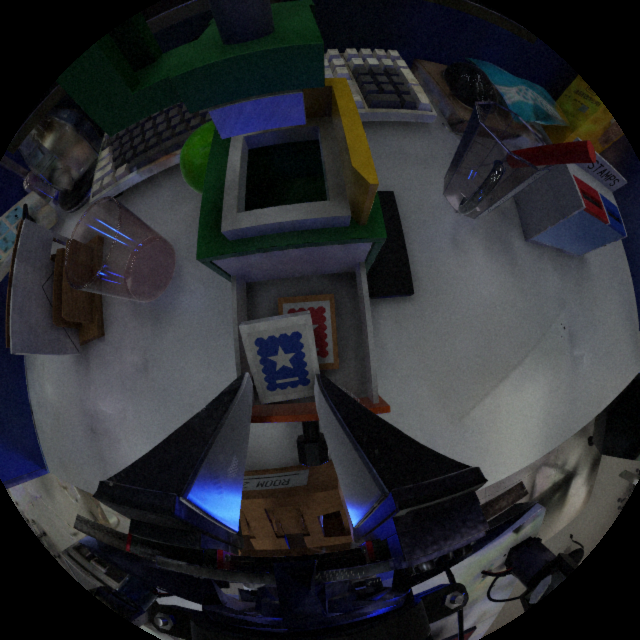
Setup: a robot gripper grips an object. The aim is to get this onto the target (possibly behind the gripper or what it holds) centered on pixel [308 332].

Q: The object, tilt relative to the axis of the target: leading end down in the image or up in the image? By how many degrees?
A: Up, 22.8°
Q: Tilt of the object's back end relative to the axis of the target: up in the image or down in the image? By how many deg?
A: Down, 22.8°
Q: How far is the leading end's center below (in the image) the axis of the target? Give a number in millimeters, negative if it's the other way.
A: 12.5
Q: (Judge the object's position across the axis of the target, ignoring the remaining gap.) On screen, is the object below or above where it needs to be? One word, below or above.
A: below
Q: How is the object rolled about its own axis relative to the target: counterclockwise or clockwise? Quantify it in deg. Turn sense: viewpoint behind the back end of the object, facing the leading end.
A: Counterclockwise, 6.0°
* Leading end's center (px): [283, 357]
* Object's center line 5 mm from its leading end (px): [283, 362]
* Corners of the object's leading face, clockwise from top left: [240, 321], [309, 310], [321, 387], [261, 397]
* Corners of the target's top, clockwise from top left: [278, 297], [334, 293], [339, 369], [281, 372]
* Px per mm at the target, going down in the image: 1.8
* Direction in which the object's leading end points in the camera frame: [-0.13, -0.30, 0.95]
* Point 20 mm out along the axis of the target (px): [305, 330]
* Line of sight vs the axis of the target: 5.0°
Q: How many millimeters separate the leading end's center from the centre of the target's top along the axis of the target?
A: Hard to tell when looking along the axis: probably 9 to 23 mm. A look from the side would help.
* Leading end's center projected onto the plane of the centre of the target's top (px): [289, 355]
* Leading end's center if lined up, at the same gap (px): [305, 331]
